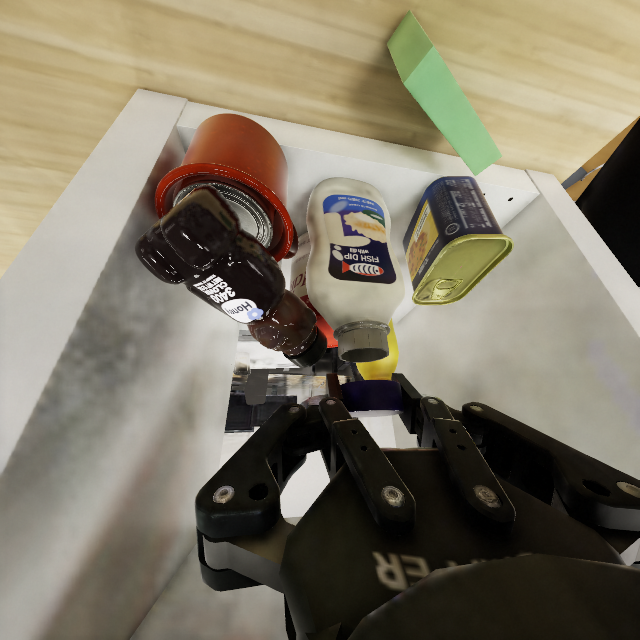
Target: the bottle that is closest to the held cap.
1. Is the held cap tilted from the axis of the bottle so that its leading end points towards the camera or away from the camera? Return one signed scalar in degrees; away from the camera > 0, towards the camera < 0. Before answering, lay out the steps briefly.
If it were straight, the held cap would be seen about 80° from end-on
It's seen about 78° from end-on
Its rear end leans 80 - 78 = 2° towards the camera, so its leading end points away from the camera
Answer: 2
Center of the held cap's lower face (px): [367, 386]
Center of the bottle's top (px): [363, 355]
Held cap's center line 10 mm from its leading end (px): [369, 402]
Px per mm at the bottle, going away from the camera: 0.4
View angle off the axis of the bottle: 73°
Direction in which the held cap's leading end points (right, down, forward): [-0.01, -0.89, 0.47]
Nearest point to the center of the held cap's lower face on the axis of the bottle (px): [366, 386]
